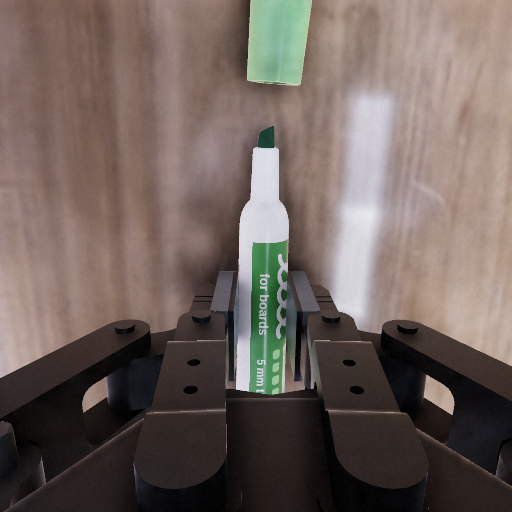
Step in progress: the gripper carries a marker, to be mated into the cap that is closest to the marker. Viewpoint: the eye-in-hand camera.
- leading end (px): [269, 125]
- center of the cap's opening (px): [273, 82]
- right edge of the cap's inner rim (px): [290, 84]
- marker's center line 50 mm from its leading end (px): [265, 279]
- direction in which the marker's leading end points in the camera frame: [0.02, -0.95, -0.30]
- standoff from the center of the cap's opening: 12.2 mm
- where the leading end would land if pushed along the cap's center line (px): [273, 83]

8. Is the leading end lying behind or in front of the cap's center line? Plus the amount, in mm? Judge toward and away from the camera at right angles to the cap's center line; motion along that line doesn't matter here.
Unclear from this view: somewhere between 1.0 mm in front and 22.0 mm behind. A closer look or another angle would help.

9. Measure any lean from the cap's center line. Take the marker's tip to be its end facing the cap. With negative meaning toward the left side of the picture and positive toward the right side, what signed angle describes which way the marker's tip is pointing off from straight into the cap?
-4°

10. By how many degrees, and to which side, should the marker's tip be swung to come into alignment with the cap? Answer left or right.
4 degrees, right
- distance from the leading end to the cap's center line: 2.7 mm
